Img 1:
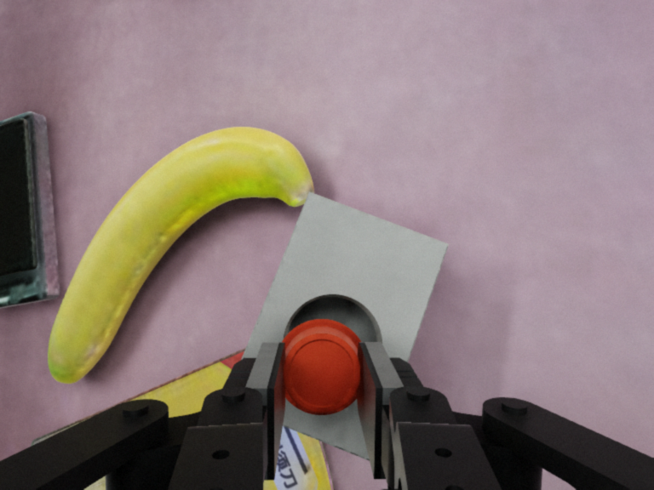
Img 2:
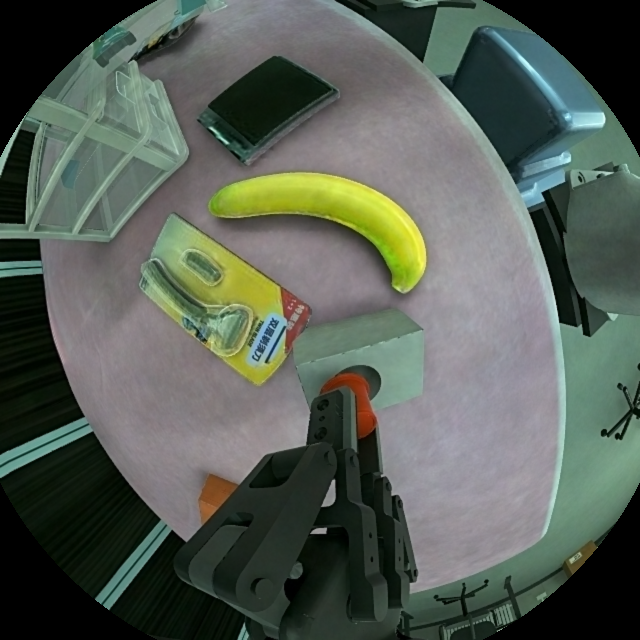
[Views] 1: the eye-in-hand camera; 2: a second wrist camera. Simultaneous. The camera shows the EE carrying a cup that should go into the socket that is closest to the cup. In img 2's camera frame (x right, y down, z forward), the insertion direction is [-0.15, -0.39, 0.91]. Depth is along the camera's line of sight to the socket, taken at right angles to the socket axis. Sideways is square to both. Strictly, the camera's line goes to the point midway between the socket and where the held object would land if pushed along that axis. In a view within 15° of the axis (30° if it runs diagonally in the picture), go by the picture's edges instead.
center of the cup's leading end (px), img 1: (321, 365)
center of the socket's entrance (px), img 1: (332, 344)
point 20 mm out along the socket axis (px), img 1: (334, 347)
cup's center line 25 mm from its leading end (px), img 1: (321, 371)
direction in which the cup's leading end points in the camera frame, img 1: [-0.02, 0.19, 0.98]
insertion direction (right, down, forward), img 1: [-0.01, 0.16, 0.99]
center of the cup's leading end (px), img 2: (344, 393)
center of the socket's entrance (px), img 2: (355, 388)
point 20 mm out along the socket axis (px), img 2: (364, 409)
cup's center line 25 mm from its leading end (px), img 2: (355, 422)
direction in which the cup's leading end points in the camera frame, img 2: [-0.17, -0.38, 0.91]
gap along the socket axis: 3.4 mm
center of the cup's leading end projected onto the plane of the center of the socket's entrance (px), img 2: (342, 390)
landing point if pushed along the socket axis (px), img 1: (321, 364)
